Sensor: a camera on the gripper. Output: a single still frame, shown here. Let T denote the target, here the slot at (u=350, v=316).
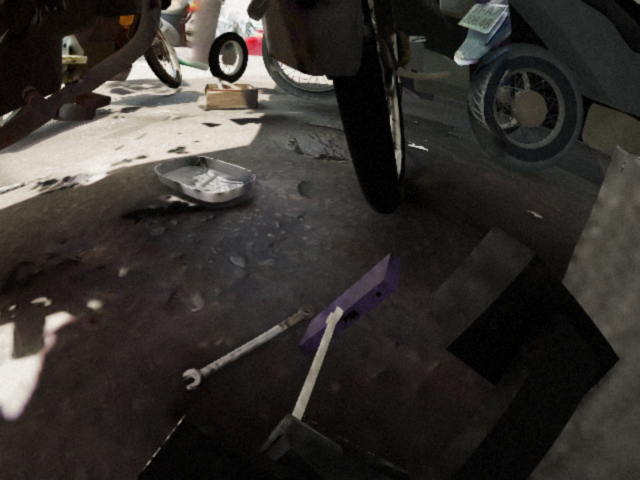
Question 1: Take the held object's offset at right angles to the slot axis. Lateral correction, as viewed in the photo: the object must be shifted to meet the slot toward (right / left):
Right
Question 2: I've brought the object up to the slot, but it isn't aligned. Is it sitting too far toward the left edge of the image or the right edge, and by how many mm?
The left edge, 11.4 mm
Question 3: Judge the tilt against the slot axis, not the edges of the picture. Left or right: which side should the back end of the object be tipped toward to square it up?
Left
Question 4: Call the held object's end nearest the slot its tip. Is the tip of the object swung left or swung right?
It's swung left.
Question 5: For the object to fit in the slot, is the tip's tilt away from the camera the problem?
Yes
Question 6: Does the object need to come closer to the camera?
No.
